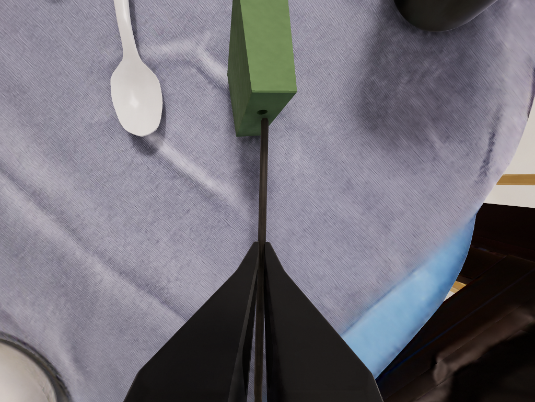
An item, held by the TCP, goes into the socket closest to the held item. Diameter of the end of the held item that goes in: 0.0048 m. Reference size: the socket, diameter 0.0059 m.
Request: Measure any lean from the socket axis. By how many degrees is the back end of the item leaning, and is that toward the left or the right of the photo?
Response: 9°, toward the left.
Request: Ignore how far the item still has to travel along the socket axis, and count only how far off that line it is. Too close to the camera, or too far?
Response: Too far.
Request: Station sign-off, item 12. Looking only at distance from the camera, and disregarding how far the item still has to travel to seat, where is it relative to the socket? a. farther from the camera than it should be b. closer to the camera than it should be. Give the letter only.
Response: a
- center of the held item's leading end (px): (264, 118)
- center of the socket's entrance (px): (262, 112)
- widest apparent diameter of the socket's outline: 11 px
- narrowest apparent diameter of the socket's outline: 5 px
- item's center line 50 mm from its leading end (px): (262, 204)
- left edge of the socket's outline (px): (256, 113)
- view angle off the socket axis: 69 deg
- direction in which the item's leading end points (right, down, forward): [0.03, -0.99, -0.14]
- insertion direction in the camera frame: [-0.13, -0.98, -0.12]
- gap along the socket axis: 0.6 mm
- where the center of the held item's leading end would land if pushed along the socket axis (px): (264, 117)
